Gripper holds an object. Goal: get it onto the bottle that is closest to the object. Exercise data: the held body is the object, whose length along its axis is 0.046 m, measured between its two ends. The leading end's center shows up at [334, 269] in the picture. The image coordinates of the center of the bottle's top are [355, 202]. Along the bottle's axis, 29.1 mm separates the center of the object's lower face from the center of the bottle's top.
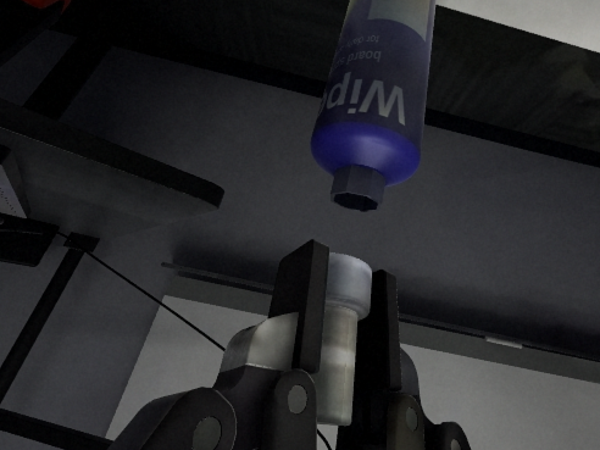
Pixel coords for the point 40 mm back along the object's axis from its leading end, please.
[319, 399]
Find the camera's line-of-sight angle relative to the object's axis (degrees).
67°
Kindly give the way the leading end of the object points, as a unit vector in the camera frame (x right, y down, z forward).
[0.06, -0.75, 0.65]
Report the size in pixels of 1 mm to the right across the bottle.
2.3
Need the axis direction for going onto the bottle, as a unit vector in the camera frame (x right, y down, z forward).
[0.18, -0.89, 0.43]
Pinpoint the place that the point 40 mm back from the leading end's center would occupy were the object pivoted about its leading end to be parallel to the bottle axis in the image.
[308, 394]
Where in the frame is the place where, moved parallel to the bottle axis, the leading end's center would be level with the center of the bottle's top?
[348, 199]
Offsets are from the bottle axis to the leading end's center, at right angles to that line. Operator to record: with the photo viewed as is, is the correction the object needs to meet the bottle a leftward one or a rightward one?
Rightward
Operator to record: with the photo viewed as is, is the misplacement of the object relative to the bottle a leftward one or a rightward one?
Leftward
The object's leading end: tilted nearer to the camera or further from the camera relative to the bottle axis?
Further
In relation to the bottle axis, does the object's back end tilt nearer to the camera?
Yes
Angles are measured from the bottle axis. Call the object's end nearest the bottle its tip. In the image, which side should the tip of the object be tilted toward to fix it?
Right
